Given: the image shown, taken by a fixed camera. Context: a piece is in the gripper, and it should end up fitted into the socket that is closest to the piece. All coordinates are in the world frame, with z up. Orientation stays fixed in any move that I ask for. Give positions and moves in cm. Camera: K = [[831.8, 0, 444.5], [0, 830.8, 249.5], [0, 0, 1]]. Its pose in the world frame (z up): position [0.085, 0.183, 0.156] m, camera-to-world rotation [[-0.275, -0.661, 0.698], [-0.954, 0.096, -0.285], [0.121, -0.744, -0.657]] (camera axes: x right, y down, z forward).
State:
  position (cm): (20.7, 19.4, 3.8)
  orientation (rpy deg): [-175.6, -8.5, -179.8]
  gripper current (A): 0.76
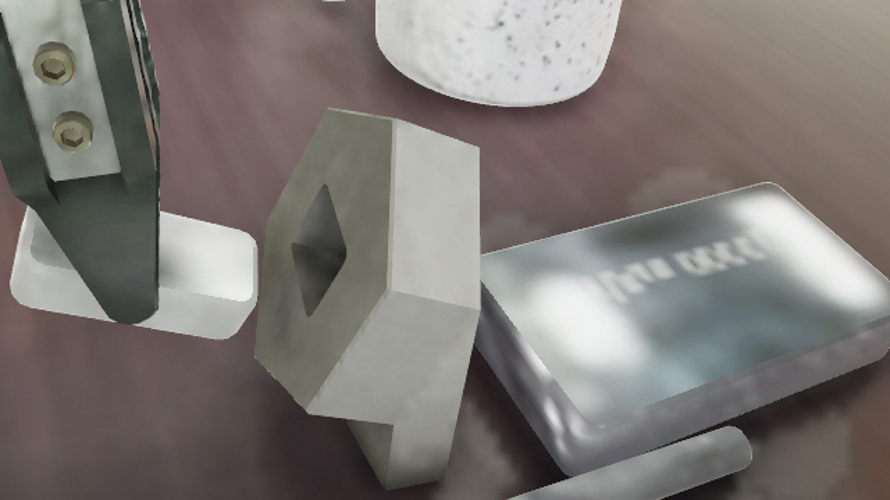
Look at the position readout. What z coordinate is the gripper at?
3.8 cm
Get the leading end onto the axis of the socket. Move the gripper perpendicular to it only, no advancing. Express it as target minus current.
(-0.1, -0.6, 1.3)
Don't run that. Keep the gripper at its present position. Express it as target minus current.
(0.0, 0.0, 0.0)
